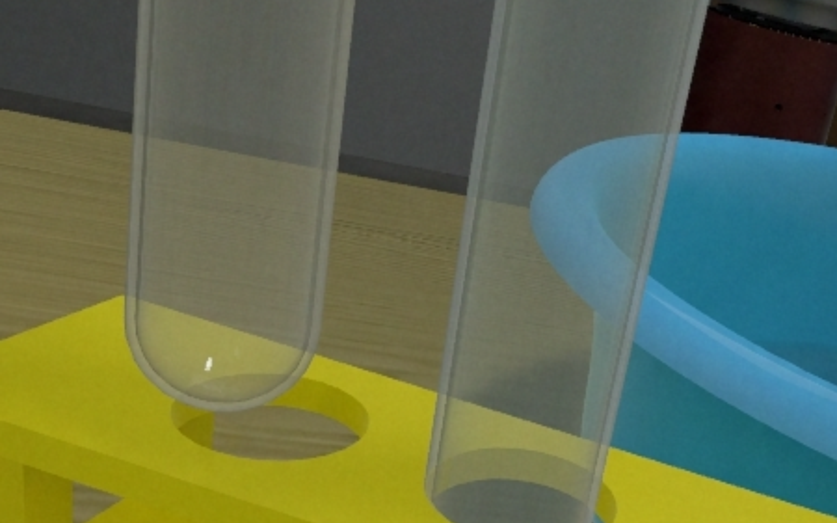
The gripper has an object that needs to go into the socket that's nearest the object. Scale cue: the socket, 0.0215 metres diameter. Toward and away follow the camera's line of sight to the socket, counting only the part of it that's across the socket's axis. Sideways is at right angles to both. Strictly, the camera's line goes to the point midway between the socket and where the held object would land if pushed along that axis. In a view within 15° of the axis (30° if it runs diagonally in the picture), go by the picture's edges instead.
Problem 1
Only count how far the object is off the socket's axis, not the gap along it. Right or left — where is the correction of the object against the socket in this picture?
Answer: Right
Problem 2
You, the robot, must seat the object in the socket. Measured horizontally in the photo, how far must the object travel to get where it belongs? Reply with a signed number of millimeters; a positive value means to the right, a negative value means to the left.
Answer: +5.7 mm
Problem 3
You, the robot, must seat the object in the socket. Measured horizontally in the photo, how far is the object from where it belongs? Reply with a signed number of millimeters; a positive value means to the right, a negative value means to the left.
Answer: -5.7 mm
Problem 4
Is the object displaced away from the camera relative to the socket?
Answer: No
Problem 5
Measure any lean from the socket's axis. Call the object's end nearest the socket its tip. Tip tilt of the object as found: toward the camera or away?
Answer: As found, the tip is tilted 6.2° toward the camera.
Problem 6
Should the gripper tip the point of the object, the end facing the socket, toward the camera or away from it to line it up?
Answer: Away from it
